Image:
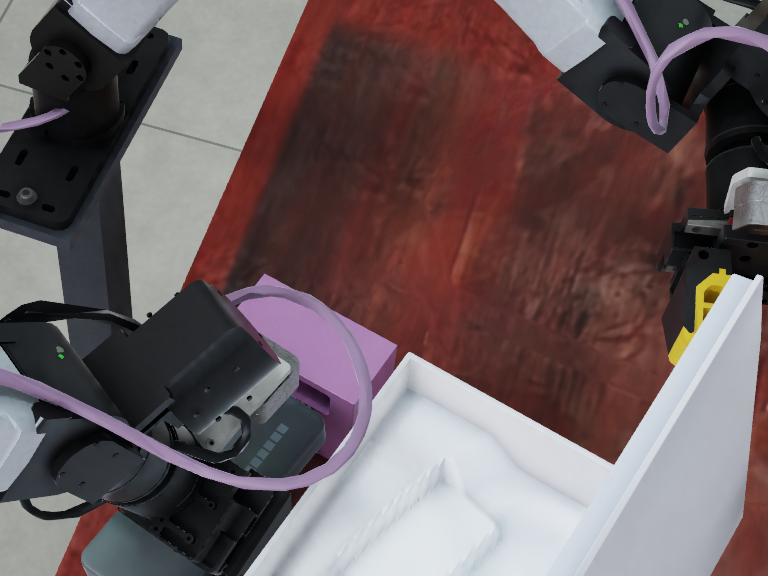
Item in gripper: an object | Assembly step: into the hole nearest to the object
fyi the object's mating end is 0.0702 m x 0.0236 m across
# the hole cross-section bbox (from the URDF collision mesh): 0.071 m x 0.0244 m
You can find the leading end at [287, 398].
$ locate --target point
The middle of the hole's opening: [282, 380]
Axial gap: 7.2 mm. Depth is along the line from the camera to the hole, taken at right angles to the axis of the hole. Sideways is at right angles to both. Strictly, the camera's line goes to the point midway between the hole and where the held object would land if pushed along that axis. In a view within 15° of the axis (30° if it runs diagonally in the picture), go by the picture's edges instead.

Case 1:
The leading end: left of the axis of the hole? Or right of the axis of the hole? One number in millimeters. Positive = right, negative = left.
9.4
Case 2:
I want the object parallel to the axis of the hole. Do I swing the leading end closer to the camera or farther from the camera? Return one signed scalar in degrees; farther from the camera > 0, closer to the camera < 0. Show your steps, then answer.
If it were straight, the object would be seen about 63° from end-on
It's seen about 72° from end-on
Its tail end leans 72 - 63 = 9° farther from the camera, so its leading end points closer to the camera
=> 9
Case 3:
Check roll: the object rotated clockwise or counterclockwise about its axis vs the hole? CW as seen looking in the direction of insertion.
Counterclockwise
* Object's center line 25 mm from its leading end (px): [263, 427]
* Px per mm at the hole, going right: 1.5
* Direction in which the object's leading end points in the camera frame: [0.59, -0.71, 0.39]
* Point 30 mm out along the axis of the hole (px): [257, 414]
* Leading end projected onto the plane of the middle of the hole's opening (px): [293, 390]
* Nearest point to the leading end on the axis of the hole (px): [276, 388]
